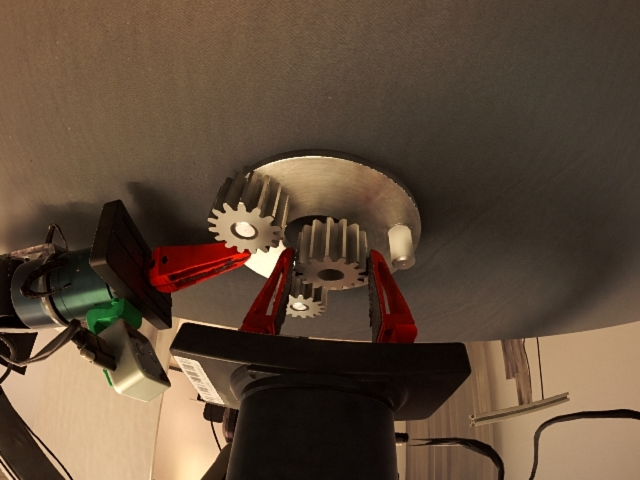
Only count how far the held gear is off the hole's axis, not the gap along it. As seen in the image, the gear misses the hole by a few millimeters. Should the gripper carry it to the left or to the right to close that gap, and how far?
To the left, 8.8 mm

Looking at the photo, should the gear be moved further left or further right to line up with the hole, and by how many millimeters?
Further left, 8.8 mm

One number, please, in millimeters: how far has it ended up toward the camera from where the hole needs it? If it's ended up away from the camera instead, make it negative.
+14.6 mm

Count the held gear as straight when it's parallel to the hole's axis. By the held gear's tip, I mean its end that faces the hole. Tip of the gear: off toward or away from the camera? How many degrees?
Toward, 4°
